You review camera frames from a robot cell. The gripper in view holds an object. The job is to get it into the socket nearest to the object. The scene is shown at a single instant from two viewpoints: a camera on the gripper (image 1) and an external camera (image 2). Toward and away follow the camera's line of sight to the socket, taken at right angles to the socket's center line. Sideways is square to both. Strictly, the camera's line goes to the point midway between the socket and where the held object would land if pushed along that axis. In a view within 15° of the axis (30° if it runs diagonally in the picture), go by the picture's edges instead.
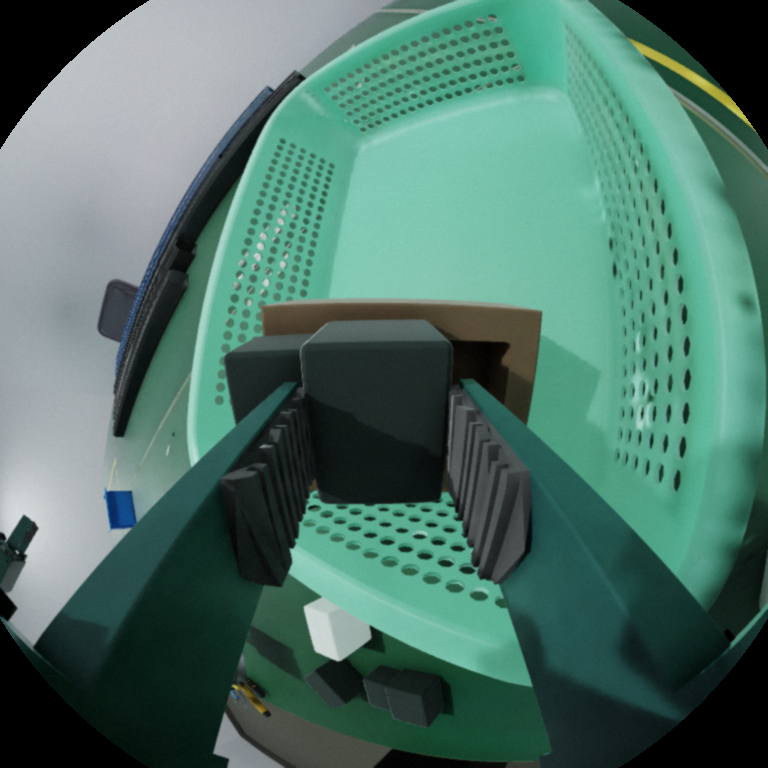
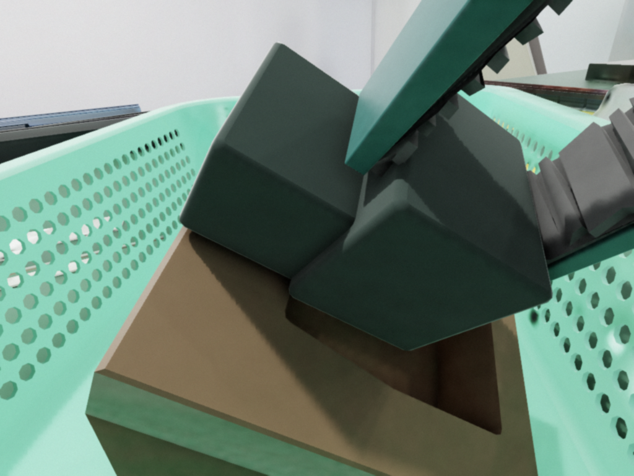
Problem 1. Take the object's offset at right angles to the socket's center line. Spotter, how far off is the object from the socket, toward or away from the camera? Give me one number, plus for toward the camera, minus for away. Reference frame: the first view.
+7 mm
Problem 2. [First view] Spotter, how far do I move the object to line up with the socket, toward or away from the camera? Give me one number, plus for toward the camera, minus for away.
-7 mm
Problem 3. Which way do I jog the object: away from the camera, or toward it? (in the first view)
away
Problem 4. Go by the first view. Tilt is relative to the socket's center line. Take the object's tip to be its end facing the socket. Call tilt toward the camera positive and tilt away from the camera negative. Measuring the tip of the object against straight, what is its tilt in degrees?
+1.6°
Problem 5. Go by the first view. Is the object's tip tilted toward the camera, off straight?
Yes.
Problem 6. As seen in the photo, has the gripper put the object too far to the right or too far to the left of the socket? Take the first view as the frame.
It has put it too far to the left.
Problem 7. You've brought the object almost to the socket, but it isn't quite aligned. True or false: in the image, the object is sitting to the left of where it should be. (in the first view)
True
